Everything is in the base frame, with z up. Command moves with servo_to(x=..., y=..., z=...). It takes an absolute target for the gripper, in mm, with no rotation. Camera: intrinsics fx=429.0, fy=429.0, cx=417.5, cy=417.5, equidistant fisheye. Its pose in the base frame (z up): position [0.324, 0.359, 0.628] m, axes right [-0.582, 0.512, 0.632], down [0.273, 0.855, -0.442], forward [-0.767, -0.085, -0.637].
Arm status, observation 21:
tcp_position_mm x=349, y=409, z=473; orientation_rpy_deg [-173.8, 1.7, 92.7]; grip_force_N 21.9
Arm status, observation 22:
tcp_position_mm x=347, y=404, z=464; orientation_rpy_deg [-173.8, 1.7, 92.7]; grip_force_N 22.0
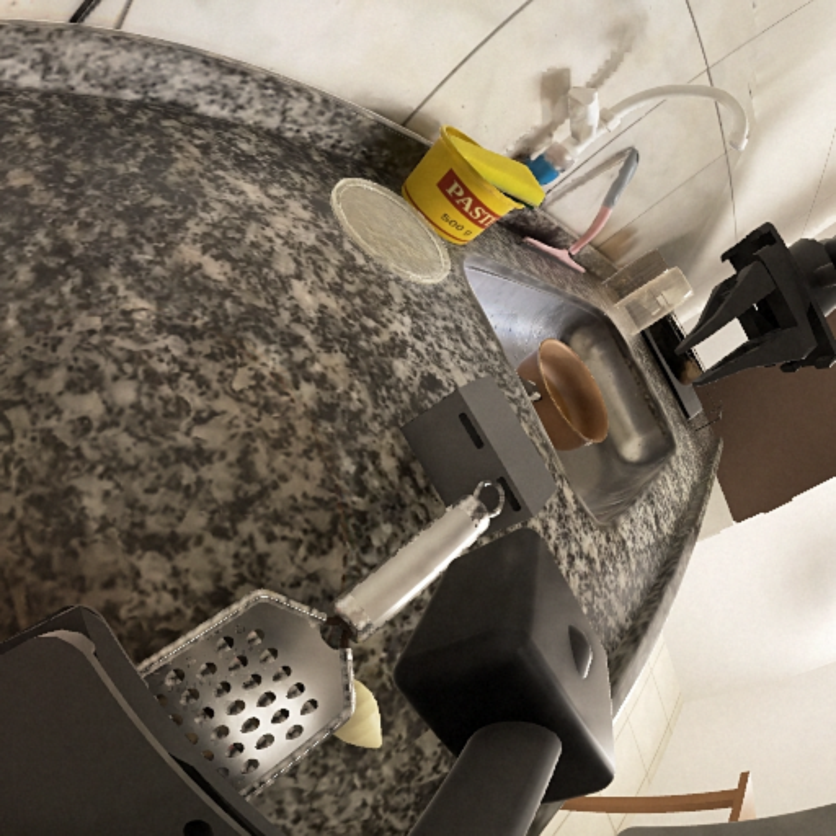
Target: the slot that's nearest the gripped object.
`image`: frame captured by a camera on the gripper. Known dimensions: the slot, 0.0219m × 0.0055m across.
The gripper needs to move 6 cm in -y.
servo_to(x=347, y=344, z=464)

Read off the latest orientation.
[-173.8, 1.7, 92.7]

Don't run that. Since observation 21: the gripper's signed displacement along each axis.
x=-2, y=-5, z=-9
